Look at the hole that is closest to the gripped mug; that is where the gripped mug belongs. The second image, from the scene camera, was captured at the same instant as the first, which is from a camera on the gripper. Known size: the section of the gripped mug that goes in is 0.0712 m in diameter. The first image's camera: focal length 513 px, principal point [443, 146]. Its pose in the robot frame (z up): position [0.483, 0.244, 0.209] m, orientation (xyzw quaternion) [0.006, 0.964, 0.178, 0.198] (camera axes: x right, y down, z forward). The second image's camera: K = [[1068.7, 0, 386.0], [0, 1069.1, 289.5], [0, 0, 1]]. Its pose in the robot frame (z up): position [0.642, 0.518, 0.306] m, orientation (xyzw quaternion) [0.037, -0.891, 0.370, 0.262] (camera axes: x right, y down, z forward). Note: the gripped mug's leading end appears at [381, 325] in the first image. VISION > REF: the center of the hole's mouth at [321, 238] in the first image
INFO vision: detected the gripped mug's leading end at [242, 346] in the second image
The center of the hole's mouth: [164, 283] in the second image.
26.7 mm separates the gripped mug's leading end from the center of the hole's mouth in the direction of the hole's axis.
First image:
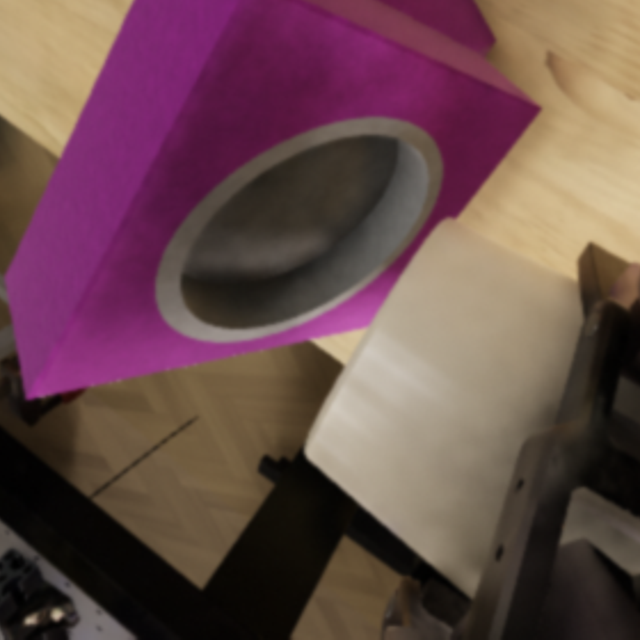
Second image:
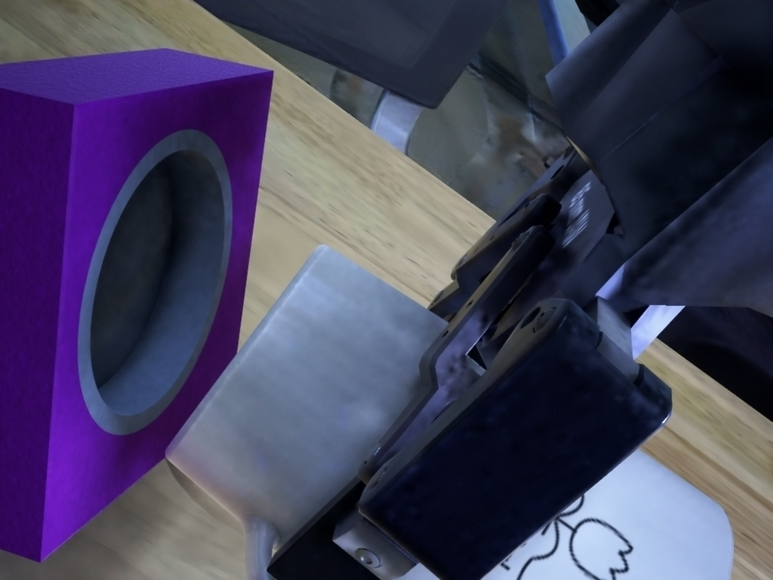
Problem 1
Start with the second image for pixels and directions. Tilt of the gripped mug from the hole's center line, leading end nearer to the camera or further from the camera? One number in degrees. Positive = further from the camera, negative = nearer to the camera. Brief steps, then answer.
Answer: If it were straight, the gripped mug would be seen about 70° from end-on
It's seen about 90° from end-on
Its tail end leans 90 - 70 = 20° further from the camera, so its leading end points nearer to the camera
So: -20
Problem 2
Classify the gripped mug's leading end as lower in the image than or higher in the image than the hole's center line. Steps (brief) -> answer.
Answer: Leading end at [242, 346], hole at [164, 283]
Gap along the axis ≈ 26.7 mm
Pushed straight in, it lands at [150, 321]
Its miss has a component of 39.9 px toward the bottom of the picture
Scale that way ≈ 3.75 px/mm
Offset = 39.9 / 3.75 = 10.6 mm
So: lower
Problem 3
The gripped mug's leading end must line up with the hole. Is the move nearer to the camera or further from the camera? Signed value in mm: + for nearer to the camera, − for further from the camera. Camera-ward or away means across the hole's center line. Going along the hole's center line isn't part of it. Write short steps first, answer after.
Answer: The second image: leading end at [242, 346], hole at [164, 283]
The first image: leading end at [381, 325], hole at [321, 238]
Let g be the gap along the axis, d the offset away from the second image's camera, and s the offset downward in the second image
s ≈ 10.6 mm
In the second image it looks 23.4 mm out along the axis: 0.91 g + 0.41 d - 0.01 s = 23.4
In the first image it looks 1.1 mm across the axis (right is positive): 0.96 d + 0.29 s = 1.1
Solving: g = 26.8 mm, d = -2.1 mm
So: -2.1
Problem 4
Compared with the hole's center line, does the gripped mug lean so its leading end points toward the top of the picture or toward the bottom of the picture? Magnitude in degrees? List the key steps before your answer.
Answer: Leading end at [242, 346]
50 mm back along its center line: [395, 459]
If it were straight, that would be at [425, 396]
The difference has a component of 71.2 px toward the bottom of the picture
At about 3.92 px/mm, that's 71.2 / 3.92 = 18.2 mm
Its tail end leans asin(18.2 / 50) = 21° that way, so its leading end points toward the top of the picture
So: 21° up
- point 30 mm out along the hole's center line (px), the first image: [376, 324]
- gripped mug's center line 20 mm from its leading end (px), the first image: [445, 366]
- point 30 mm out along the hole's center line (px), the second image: [267, 310]
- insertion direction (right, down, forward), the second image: [-0.94, -0.24, 0.22]
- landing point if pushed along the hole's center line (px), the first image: [334, 252]
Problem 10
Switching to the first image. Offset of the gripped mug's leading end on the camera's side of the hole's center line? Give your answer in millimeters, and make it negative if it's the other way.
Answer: -10.8
